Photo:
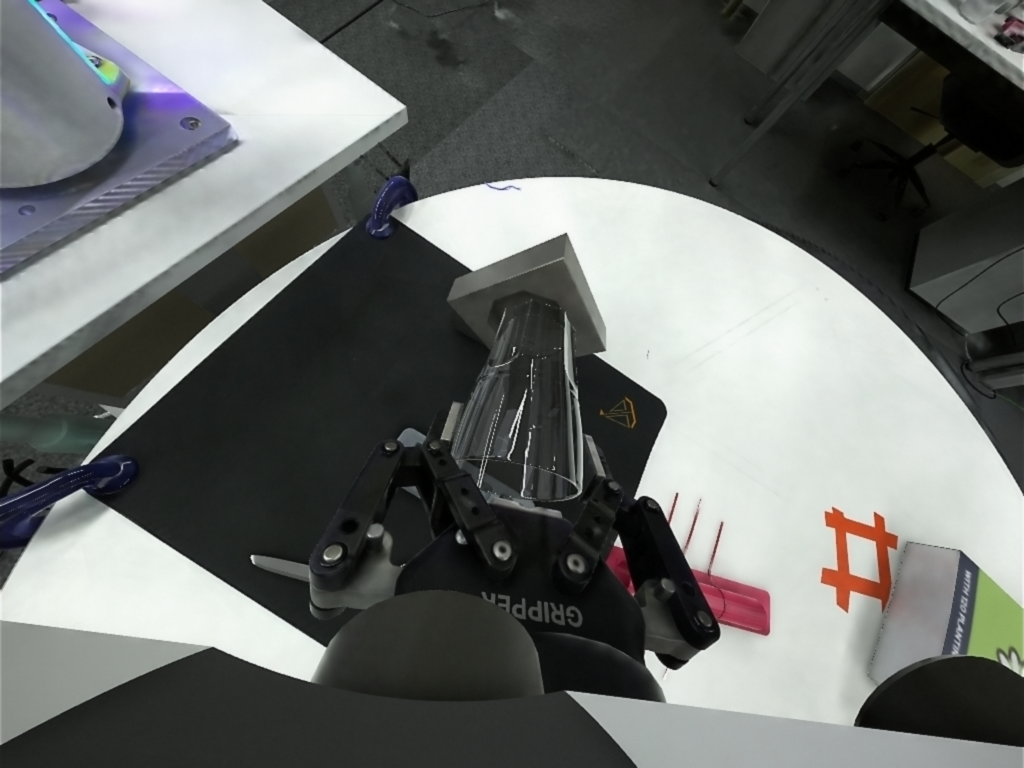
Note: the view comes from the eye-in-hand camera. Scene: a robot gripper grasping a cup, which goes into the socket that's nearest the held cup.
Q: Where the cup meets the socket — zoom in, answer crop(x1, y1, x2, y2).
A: crop(320, 170, 650, 500)
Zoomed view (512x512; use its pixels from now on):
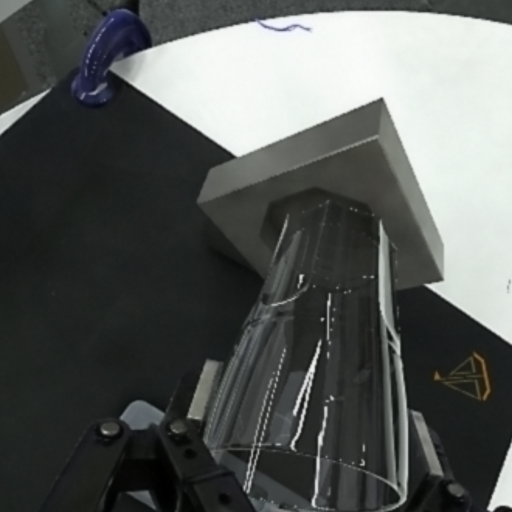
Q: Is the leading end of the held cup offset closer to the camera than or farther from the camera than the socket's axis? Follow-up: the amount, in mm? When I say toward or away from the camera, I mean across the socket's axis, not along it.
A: 3.0 mm closer
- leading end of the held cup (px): (335, 245)
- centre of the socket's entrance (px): (321, 238)
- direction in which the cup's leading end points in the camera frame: [0.17, -0.83, 0.53]
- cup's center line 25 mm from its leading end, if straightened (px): (329, 284)
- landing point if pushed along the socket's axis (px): (337, 236)
